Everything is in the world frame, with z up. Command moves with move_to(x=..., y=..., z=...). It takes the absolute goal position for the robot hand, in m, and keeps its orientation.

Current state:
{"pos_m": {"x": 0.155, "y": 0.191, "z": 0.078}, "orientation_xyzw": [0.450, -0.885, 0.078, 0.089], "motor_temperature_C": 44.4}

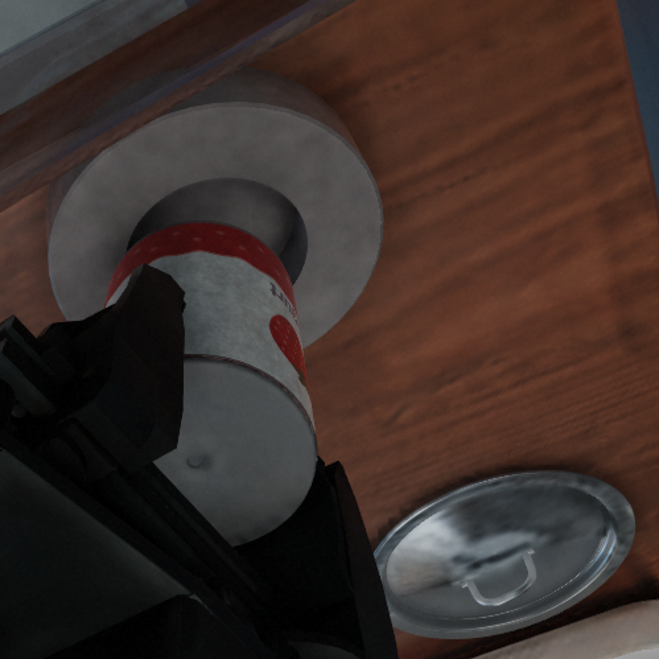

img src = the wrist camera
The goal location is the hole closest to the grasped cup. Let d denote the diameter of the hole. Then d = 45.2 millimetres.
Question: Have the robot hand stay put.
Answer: move_to(x=0.155, y=0.191, z=0.078)

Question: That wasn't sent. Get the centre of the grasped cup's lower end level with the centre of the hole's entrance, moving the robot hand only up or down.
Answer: move_to(x=0.155, y=0.191, z=0.063)

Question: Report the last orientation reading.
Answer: [0.450, -0.885, 0.078, 0.089]
